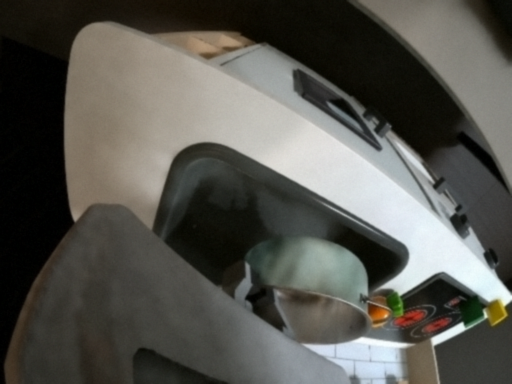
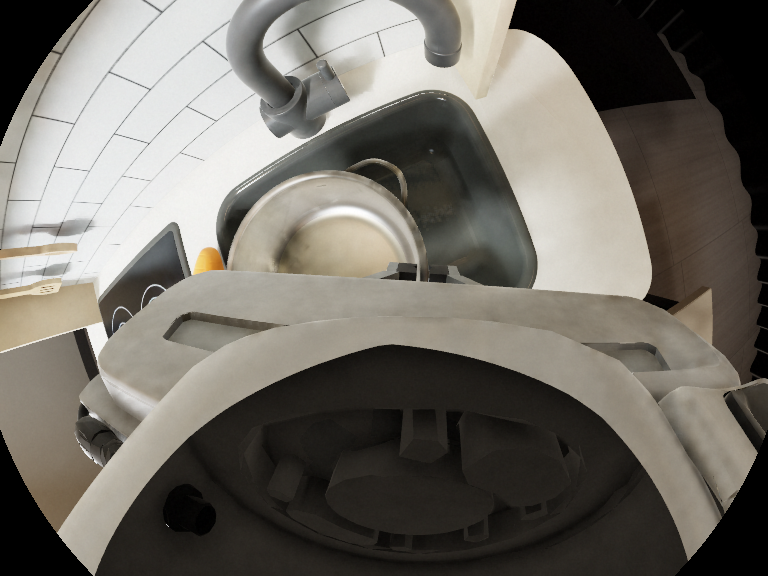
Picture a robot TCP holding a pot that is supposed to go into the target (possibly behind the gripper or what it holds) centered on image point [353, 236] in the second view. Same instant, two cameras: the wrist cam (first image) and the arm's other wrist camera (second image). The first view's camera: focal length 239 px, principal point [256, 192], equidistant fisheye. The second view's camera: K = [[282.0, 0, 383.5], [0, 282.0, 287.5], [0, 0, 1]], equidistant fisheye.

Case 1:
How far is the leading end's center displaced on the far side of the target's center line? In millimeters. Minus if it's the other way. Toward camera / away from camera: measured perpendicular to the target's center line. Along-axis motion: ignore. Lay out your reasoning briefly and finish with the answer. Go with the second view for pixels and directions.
The second view: leading end at [339, 279], target at [353, 236]
The first view: leading end at [305, 270], target at [273, 268]
Let g be the gap along the axis, d the offset away from the second view's camera, and s the offset downward in the second view
s ≈ 29.5 mm
In the second view it looks 5.0 mm out along the axis: 0.28 g + 0.93 d - 0.24 s = 5.0
In the first view it looks -0.7 mm out along the axis: 0.83 g + 0.4 d - 0.4 s = -0.7
Solving: g = 8.3 mm, d = 10.5 mm
Answer: 10.5
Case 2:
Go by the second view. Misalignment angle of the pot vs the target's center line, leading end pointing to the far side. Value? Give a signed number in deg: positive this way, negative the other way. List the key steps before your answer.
Leading end at [339, 279]
10 mm back along its center line: [335, 278]
If it were straight, that would be at [335, 280]
The difference has a component of 1.0 px to the near side
At about 1.38 px/mm, that's 1.0 / 1.38 = 0.7 mm
Its tail end leans asin(0.7 / 10) = 4° that way, so its leading end points to the far side
Answer: 4
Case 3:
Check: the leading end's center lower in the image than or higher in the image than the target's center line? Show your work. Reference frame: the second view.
Leading end at [339, 279], target at [353, 236]
Gap along the axis ≈ 8.4 mm
Pushed straight in, it lands at [343, 278]
Its miss has a component of 40.2 px toward the bottom of the picture
Scale that way ≈ 1.36 px/mm
Offset = 40.2 / 1.36 = 29.6 mm
Answer: Lower
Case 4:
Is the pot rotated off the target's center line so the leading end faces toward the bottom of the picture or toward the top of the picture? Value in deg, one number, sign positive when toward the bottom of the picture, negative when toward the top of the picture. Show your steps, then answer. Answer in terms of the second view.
Leading end at [339, 279]
10 mm back along its center line: [335, 278]
If it were straight, that would be at [335, 280]
The difference has a component of 2.1 px toward the top of the picture
At about 1.47 px/mm, that's 2.1 / 1.47 = 1.4 mm
Its tail end leans asin(1.4 / 10) = 8° that way, so its leading end points toward the bottom of the picture
Answer: 8
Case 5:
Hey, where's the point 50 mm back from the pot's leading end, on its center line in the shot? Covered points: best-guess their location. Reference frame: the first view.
[294, 321]
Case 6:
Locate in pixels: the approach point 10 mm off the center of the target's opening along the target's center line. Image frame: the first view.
[273, 277]
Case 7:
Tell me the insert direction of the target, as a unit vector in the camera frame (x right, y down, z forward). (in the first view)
[0.13, -0.60, 0.79]
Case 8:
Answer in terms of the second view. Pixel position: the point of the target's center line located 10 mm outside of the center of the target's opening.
[349, 236]
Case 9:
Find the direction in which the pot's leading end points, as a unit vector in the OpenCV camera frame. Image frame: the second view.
[0.11, 0.01, 0.99]
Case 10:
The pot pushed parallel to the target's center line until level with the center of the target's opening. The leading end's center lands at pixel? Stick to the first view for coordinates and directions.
[305, 262]
